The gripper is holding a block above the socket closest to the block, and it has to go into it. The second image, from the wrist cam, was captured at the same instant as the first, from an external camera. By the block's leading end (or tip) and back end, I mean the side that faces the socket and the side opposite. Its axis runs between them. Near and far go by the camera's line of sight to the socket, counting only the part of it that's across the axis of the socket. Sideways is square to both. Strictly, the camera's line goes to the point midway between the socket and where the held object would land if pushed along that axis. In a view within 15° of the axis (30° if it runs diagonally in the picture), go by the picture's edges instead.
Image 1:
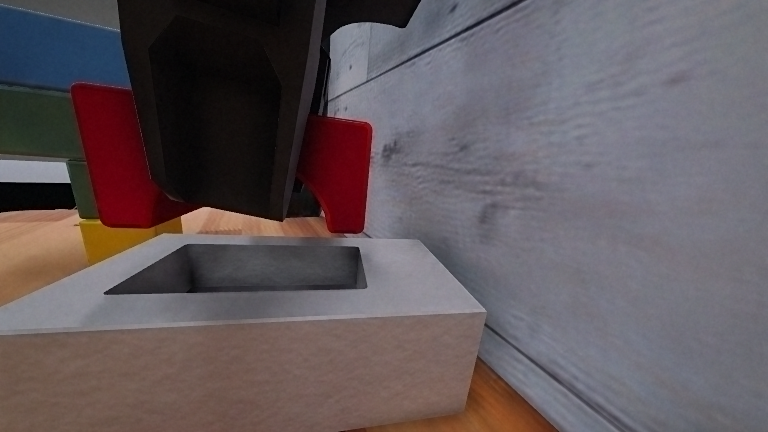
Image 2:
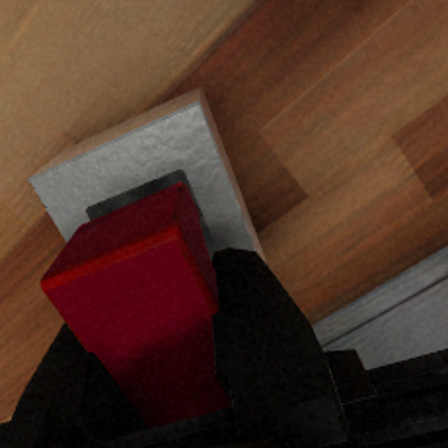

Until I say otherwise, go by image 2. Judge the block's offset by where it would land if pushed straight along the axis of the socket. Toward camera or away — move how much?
2.6 mm away from the camera.
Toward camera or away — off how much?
2.6 mm toward the camera.
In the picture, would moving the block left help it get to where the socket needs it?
Yes
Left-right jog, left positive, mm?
1.9 mm
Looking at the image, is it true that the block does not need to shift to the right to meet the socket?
Yes
